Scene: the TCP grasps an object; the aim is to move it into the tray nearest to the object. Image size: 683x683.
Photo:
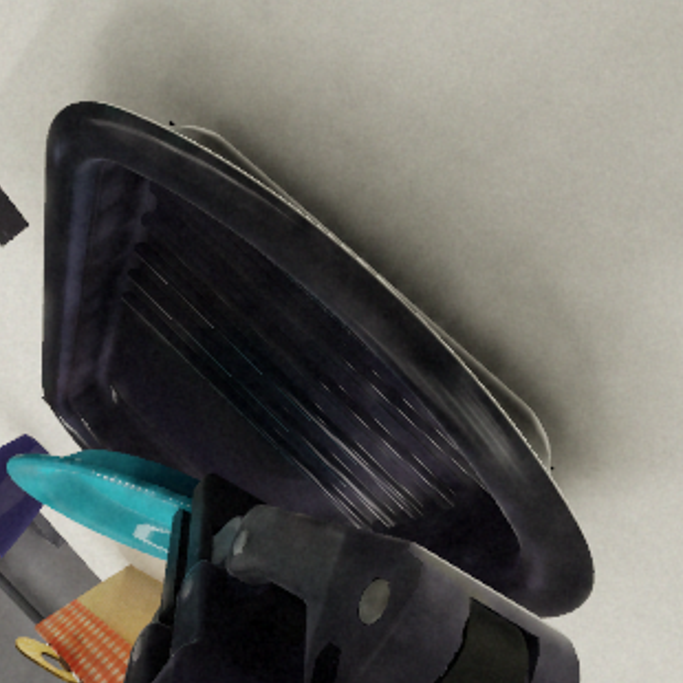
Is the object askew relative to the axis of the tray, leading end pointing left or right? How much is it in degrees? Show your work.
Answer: Leading end at [166, 495]
10 mm back along its center line: [154, 525]
If it were straight, that would be at [144, 518]
The difference has a component of 11.7 px right
At about 3.18 px/mm, that's 11.7 / 3.18 = 3.7 mm
Its back end leans asin(3.7 / 10) = 22° that way, so its leading end points left
Final answer: Left, 22 degrees
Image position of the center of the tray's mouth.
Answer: [195, 460]
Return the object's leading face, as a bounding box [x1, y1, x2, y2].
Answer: [70, 446, 264, 537]
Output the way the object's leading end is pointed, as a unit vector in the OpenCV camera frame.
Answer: [0.32, -0.79, 0.52]
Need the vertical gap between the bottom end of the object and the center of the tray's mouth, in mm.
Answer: 14.7 mm
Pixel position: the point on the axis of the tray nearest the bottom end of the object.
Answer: [165, 492]
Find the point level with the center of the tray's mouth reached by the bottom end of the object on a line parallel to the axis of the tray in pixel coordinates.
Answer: [196, 462]
